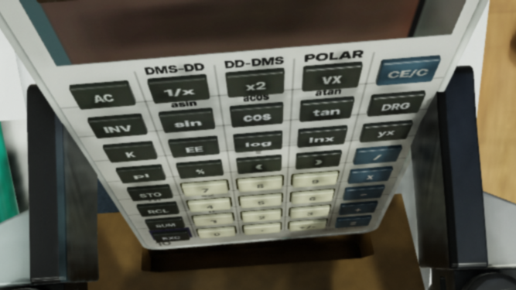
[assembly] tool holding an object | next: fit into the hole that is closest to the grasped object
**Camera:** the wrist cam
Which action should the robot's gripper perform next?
Tilt the object's tail end 11.0° farther from the camera, pivoting on its leading end. Then slide it straight in.
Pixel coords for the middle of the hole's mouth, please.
[256, 244]
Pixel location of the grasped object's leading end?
[259, 225]
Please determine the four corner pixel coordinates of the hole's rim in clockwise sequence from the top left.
[142, 230], [366, 215], [374, 257], [141, 273]
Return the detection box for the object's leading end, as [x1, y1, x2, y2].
[148, 200, 372, 251]
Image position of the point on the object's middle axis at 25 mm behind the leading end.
[257, 193]
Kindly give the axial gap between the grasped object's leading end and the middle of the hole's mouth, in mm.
12.1
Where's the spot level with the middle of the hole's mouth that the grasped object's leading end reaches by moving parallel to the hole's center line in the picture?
[259, 244]
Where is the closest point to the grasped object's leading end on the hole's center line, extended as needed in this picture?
[256, 224]
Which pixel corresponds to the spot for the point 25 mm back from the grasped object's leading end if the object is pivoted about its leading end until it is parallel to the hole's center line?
[259, 177]
